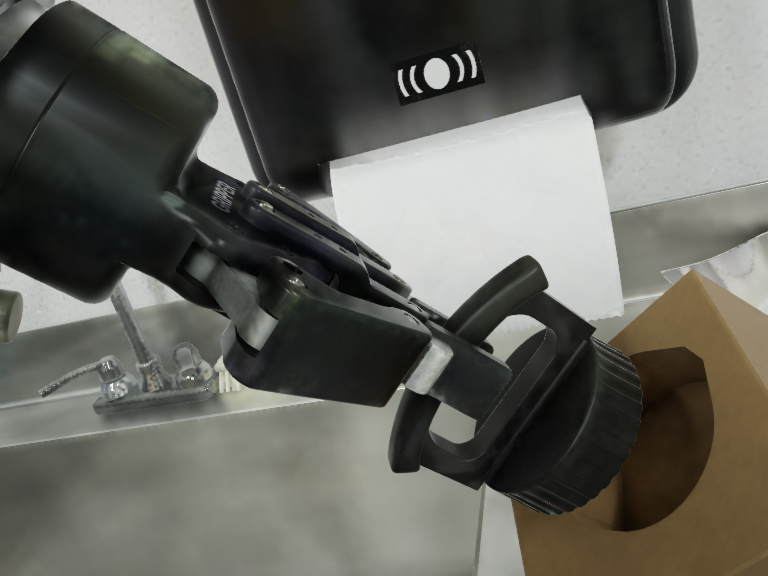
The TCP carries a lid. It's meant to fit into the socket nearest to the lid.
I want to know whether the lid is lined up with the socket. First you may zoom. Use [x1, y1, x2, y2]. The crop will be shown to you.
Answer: [390, 236, 730, 576]
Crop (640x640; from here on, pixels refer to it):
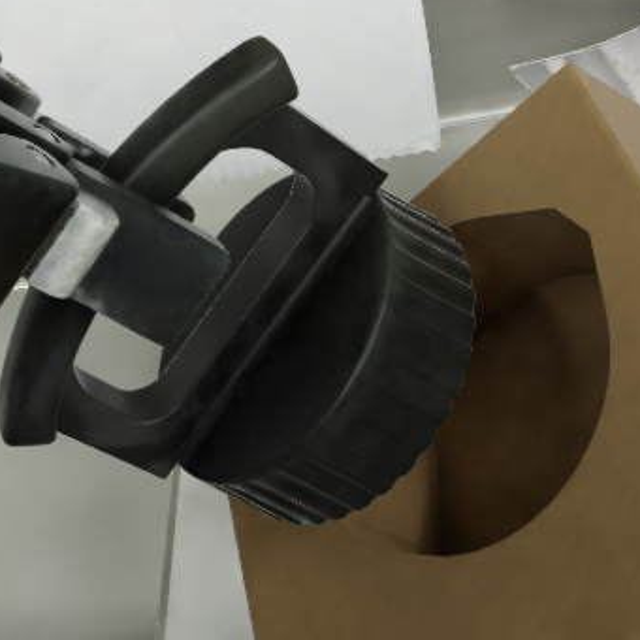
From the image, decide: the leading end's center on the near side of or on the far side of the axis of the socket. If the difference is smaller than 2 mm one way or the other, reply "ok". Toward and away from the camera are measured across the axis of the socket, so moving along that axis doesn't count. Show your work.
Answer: Leading end at [343, 360], socket at [455, 378]
Gap along the axis ≈ 21.9 mm
Pushed straight in, it lands at [421, 396]
Its miss has a component of 24.7 px to the far side
Scale that way ≈ 3.53 px/mm
Offset = 24.7 / 3.53 = 7.0 mm
Answer: far side
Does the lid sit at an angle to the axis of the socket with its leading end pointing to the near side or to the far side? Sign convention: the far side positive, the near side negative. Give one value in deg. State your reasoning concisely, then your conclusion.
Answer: Leading end at [343, 360]
30 mm back along its center line: [229, 297]
If it were straight, that would be at [228, 306]
The difference has a component of 3.8 px to the far side
At about 2.89 px/mm, that's 3.8 / 2.89 = 1.3 mm
Its rear end leans asin(1.3 / 30) = 2° that way, so its leading end points to the near side
Answer: -2
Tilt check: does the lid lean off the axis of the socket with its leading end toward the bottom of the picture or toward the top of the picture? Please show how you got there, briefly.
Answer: Leading end at [343, 360]
30 mm back along its center line: [229, 297]
If it were straight, that would be at [228, 306]
The difference has a component of 8.5 px toward the top of the picture
At about 5.11 px/mm, that's 8.5 / 5.11 = 1.7 mm
Its rear end leans asin(1.7 / 30) = 3° that way, so its leading end points toward the bottom of the picture
Answer: down
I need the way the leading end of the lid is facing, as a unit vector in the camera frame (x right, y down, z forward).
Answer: [0.83, 0.47, 0.30]
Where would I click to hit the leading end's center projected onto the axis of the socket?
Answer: [377, 341]
